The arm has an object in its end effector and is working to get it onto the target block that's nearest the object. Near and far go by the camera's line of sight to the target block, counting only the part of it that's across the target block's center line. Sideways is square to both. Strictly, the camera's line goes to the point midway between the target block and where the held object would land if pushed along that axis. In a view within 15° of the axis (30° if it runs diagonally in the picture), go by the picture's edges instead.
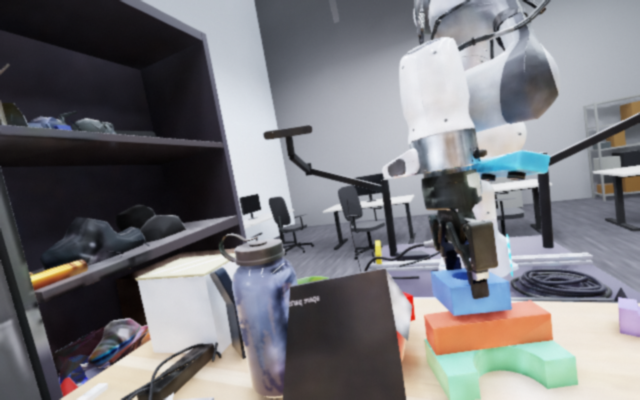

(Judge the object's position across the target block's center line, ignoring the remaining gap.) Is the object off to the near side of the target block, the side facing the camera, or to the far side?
far
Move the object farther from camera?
No
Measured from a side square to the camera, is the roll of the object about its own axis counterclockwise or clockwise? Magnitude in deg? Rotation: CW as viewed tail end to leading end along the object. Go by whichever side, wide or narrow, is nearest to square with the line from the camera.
counterclockwise, 23°
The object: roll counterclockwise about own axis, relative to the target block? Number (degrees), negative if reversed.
0
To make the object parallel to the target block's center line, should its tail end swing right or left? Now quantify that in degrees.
0°
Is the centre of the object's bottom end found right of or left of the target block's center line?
left
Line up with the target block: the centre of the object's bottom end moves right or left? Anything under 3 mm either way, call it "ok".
right
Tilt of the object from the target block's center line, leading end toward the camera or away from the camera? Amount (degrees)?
toward, 5°
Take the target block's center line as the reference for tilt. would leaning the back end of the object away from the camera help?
no
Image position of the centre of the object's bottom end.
(468, 302)
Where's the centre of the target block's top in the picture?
(483, 313)
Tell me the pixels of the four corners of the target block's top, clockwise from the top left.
(422, 314), (530, 299), (551, 312), (432, 328)
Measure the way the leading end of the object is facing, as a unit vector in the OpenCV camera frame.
[0.12, 0.99, 0.02]
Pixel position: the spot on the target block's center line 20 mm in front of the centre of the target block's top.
(481, 299)
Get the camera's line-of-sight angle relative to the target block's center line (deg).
62°
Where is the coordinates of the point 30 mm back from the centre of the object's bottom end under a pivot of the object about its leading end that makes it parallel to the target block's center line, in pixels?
(466, 281)
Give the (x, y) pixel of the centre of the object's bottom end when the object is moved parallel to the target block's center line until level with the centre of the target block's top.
(469, 305)
